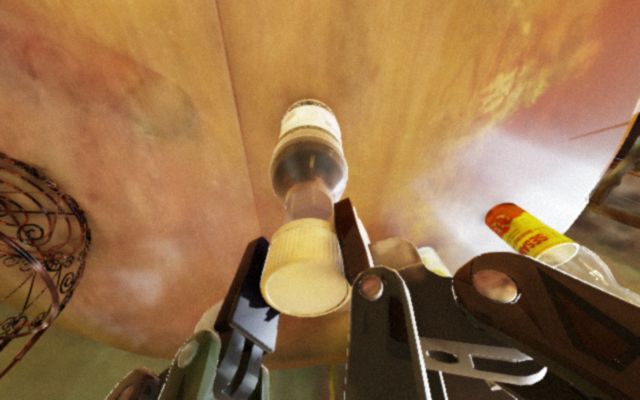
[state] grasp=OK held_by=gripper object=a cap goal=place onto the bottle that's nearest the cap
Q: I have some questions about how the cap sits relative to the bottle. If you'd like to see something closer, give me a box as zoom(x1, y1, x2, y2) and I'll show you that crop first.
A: zoom(230, 190, 380, 340)
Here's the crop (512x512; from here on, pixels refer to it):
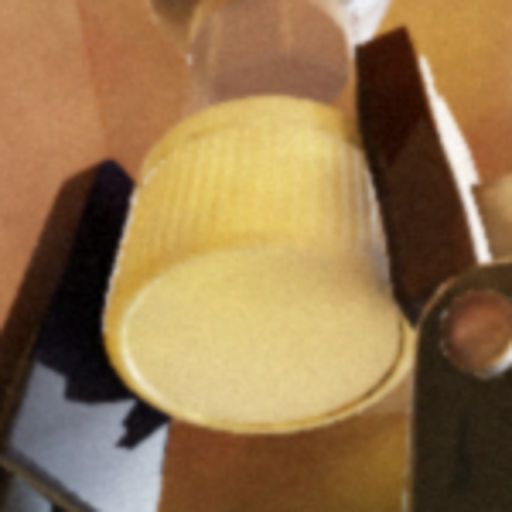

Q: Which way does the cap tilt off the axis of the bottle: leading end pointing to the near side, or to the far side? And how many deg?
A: Far side, 1°

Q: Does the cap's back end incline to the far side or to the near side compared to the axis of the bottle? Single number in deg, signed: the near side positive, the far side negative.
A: 1

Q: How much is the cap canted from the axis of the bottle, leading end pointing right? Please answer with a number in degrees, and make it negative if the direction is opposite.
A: 1

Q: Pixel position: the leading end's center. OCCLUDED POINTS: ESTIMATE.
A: (270, 204)

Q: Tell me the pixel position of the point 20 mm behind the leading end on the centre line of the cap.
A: (269, 350)

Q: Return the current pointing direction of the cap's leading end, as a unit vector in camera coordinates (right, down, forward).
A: [-0.04, -0.51, 0.86]

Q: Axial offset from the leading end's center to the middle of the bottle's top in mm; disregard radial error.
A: 11.7 mm

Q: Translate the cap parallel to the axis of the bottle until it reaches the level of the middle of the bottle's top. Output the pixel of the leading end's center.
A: (270, 142)
